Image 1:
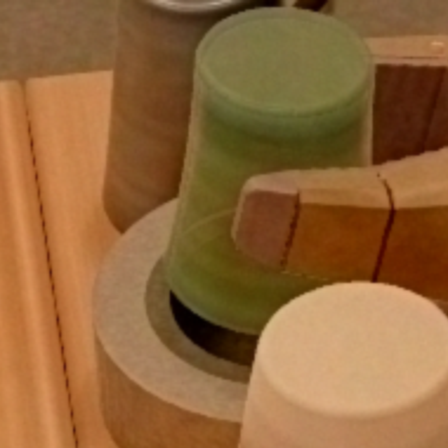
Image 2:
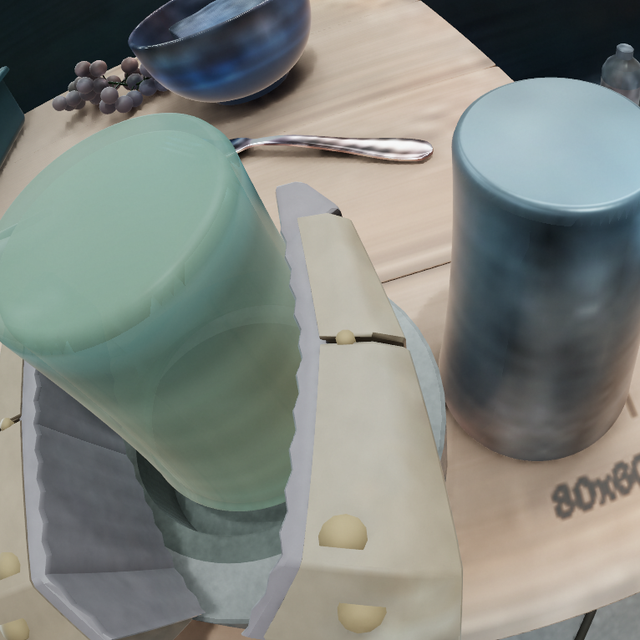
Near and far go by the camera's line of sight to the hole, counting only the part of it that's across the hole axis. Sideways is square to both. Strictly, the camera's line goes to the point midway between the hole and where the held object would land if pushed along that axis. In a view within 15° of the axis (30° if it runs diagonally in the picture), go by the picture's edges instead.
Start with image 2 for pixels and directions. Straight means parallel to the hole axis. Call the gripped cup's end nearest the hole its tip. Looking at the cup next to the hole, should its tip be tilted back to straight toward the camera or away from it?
Its tip should be tilted back toward the camera.
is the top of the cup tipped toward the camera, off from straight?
yes
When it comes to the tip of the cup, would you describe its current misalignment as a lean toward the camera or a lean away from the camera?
Away
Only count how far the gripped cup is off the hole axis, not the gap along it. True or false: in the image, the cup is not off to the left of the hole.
True
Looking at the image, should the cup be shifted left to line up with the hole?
Yes
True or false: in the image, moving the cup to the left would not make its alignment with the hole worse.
True
